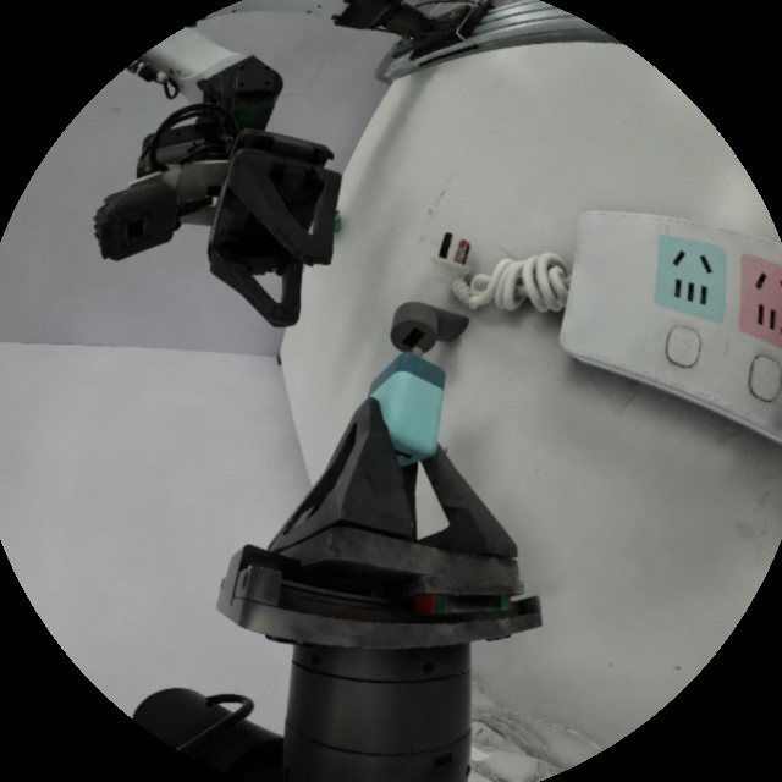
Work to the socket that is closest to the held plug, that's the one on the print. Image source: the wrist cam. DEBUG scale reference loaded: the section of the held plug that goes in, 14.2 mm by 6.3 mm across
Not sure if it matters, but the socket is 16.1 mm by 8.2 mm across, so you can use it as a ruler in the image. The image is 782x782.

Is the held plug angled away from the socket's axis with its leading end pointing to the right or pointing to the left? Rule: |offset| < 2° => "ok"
right
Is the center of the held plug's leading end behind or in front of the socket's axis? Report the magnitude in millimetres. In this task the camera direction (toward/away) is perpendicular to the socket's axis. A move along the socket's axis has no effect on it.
10 mm in front
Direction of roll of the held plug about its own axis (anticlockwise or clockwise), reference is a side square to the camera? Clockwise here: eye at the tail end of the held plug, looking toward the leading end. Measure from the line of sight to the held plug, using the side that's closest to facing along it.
clockwise
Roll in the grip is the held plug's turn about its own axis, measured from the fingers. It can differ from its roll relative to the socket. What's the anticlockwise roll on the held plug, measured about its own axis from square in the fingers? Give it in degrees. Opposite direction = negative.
+5
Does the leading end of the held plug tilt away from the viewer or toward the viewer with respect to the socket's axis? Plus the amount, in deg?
6° toward
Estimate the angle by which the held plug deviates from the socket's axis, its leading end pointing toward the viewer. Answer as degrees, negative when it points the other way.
+6
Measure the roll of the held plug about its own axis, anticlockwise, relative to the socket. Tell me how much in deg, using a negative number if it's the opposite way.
+2
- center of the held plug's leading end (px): (412, 354)
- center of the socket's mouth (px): (413, 338)
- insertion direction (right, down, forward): [0.12, -0.78, 0.62]
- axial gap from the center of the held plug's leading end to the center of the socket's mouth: 25 mm
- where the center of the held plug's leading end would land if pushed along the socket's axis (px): (414, 326)
